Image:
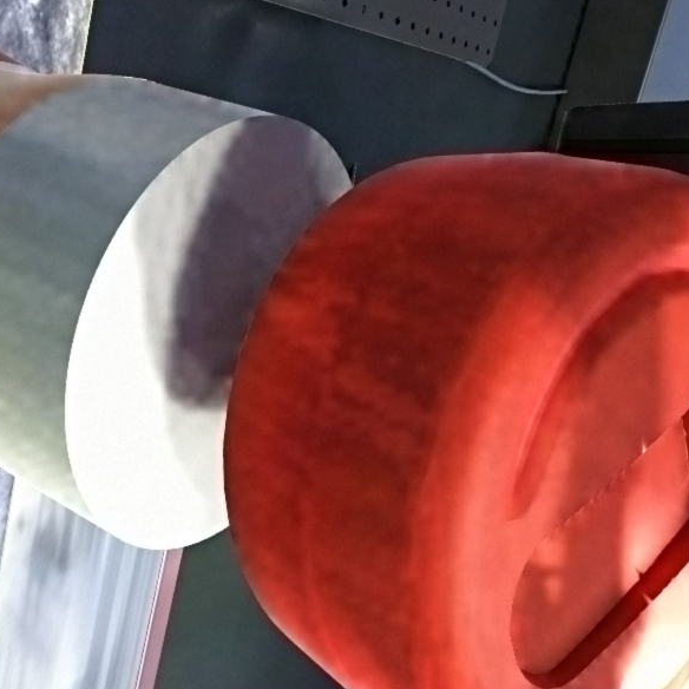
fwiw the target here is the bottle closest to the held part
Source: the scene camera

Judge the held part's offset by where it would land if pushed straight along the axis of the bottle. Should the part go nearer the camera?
Yes
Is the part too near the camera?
No
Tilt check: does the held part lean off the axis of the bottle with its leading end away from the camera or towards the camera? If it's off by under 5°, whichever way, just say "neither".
away
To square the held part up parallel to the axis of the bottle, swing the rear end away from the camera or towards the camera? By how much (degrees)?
19.7° away
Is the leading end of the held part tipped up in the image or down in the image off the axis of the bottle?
down
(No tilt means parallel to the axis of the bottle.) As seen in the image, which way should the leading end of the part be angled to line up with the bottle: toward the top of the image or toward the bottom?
top
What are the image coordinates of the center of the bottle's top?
x=245, y=340
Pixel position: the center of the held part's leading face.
x=435, y=417
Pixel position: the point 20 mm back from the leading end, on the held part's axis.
x=560, y=463
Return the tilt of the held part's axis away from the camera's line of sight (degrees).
51.5
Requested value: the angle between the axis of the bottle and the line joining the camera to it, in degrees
57.0
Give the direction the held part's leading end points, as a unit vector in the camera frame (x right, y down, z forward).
[-0.56, -0.13, 0.82]
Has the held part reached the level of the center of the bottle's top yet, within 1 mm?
no
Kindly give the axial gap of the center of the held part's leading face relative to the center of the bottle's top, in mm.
26
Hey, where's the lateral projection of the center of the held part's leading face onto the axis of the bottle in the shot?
x=398, y=408
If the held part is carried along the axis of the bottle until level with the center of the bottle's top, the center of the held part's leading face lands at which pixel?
x=291, y=354
